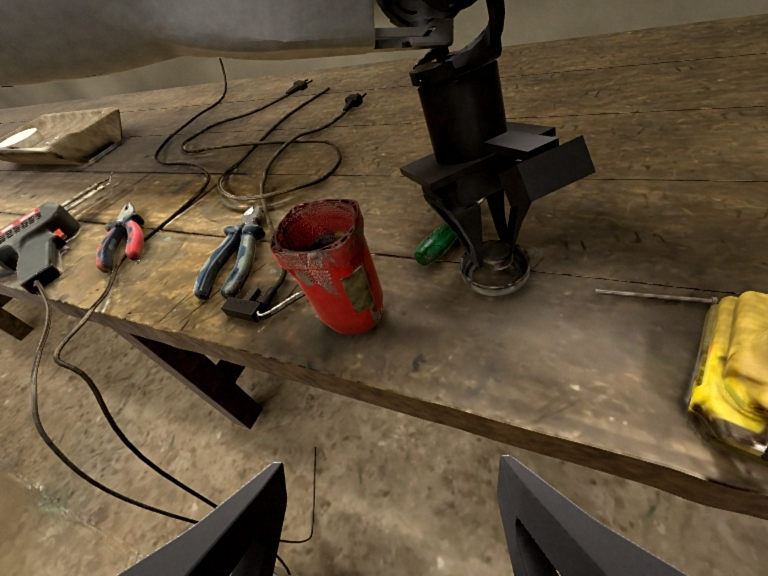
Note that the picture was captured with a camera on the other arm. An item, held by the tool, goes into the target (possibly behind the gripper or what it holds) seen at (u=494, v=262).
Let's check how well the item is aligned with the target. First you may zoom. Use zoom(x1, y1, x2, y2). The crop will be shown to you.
zoom(450, 200, 580, 330)
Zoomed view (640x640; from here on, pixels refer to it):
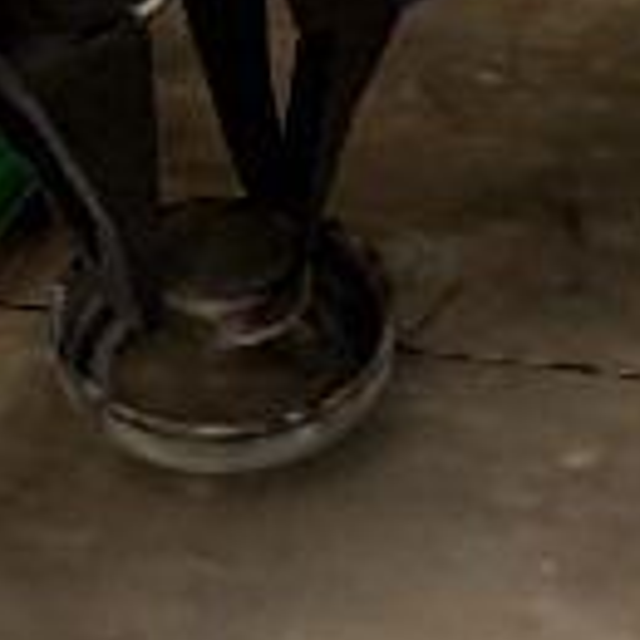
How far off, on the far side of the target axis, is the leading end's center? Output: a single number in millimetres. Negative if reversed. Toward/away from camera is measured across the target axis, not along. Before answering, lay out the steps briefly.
Leading end at (221, 293), target at (219, 307)
Gap along the axis ≈ 2.6 mm
Pushed straight in, it lands at (221, 303)
Its miss has a component of 4.3 px to the far side
Scale that way ≈ 3.77 px/mm
Offset = 4.3 / 3.77 = 1.1 mm
Answer: 1.1
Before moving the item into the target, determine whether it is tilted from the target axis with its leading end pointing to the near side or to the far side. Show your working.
If it were straight, the item would be seen about 45° from end-on
It's seen about 50° from end-on
Its upper end leans 50 - 45 = 5° to the far side, so its leading end points to the near side
Answer: near side
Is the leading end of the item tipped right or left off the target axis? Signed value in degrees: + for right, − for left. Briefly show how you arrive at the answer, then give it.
Leading end at (221, 293)
10 mm back along its center line: (217, 251)
If it were straight, that would be at (220, 254)
The difference has a component of 3.2 px left
At about 5.69 px/mm, that's 3.2 / 5.69 = 0.6 mm
Its upper end leans asin(0.6 / 10) = 3° that way, so its leading end points right
Answer: 3
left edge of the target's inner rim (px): (59, 313)
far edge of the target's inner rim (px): (217, 201)
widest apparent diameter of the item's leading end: 177 px
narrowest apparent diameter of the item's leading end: 110 px
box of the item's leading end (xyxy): [135, 239, 310, 350]
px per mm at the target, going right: 5.6
